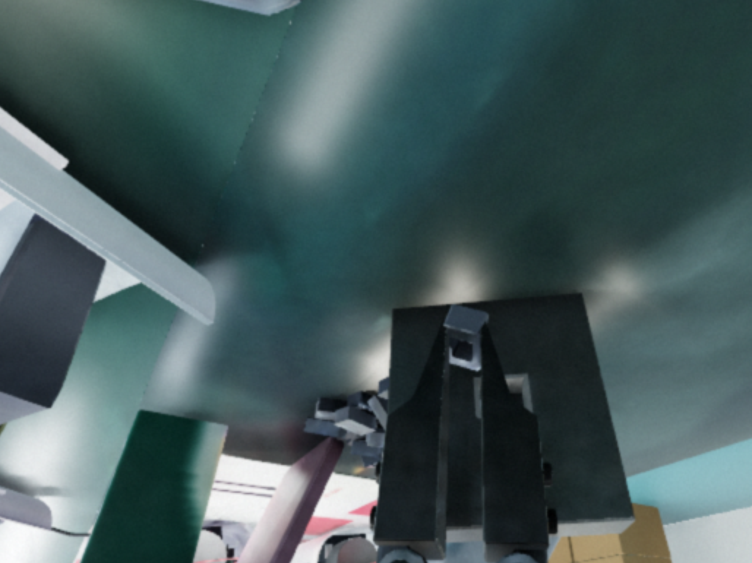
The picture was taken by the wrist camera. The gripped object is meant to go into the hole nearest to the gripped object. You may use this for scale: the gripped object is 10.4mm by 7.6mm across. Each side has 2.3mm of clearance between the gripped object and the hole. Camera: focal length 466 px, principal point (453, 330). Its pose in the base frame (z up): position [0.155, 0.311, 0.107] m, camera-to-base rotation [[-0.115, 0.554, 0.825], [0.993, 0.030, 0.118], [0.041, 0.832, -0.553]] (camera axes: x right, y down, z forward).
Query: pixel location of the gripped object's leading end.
(466, 357)
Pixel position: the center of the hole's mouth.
(502, 395)
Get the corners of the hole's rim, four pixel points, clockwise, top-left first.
(478, 380), (523, 377), (527, 411), (480, 414)
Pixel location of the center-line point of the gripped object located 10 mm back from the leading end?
(466, 338)
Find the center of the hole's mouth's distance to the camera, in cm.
15.7 cm
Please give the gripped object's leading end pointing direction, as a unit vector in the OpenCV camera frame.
[0.04, 0.57, 0.82]
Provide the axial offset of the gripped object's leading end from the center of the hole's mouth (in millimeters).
19.7
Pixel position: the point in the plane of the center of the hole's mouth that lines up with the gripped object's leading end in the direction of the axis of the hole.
(471, 386)
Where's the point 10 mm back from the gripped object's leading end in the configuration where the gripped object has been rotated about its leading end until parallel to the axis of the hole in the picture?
(464, 339)
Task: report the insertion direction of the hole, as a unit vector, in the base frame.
[0.98, 0.21, 0.00]
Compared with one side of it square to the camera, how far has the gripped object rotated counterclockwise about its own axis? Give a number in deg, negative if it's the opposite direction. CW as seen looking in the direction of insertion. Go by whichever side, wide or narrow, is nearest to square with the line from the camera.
-20
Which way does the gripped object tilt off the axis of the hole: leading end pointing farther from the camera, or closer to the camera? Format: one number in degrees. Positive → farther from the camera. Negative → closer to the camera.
-1
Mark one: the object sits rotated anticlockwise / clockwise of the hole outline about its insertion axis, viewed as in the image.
clockwise
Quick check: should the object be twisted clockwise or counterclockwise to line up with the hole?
counterclockwise
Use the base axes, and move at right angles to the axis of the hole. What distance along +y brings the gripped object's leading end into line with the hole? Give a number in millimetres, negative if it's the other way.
9.9
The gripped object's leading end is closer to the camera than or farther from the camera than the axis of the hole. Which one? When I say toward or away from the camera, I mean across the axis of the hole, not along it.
farther
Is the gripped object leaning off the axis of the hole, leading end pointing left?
yes
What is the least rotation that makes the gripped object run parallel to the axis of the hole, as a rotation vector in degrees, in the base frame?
[0, 1, 3]
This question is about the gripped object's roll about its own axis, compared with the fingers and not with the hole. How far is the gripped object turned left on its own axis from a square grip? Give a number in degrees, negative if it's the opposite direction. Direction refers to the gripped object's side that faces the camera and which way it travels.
18
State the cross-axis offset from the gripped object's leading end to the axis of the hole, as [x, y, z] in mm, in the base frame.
[-2.1, 9.9, 4.3]
